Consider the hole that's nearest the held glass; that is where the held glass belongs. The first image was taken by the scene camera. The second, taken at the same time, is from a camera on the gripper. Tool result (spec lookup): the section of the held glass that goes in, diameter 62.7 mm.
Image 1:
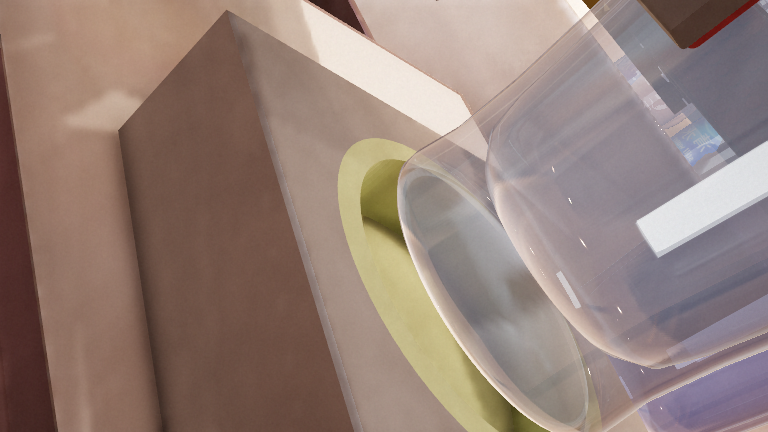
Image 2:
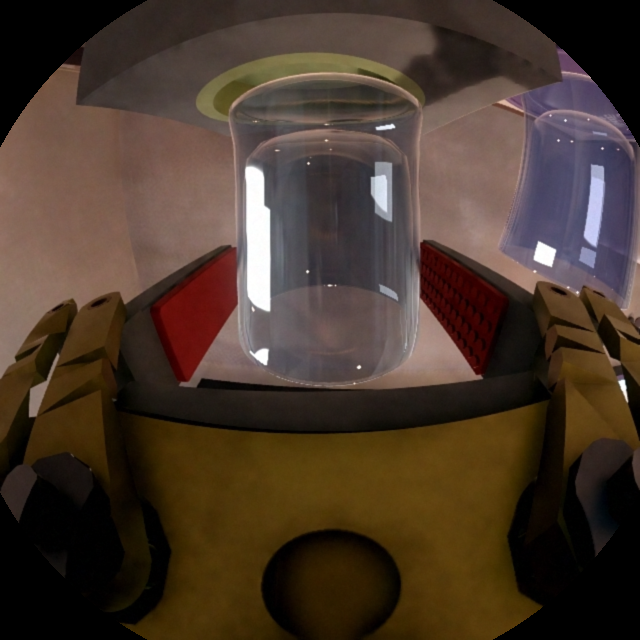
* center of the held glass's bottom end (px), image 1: (499, 291)
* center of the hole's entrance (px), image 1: (480, 293)
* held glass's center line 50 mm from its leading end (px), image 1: (736, 138)
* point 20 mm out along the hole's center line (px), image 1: (566, 235)
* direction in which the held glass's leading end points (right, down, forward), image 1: [-0.72, 0.56, 0.41]
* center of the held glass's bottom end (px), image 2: (325, 105)
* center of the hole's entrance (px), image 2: (310, 102)
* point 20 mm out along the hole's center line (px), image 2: (310, 154)
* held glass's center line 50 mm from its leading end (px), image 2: (328, 241)
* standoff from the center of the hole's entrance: 2 mm
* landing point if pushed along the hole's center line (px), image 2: (325, 101)
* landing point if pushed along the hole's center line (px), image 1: (493, 296)

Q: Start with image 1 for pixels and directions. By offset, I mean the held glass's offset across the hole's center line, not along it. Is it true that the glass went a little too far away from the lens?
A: Yes

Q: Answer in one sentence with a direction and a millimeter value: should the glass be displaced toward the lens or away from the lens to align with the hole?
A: It should be displaced 5 mm toward the lens.

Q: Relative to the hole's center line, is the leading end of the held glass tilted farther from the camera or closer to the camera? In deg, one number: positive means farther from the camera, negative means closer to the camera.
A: -0.5

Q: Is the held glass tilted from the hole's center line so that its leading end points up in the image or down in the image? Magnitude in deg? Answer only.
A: up, 0.9°
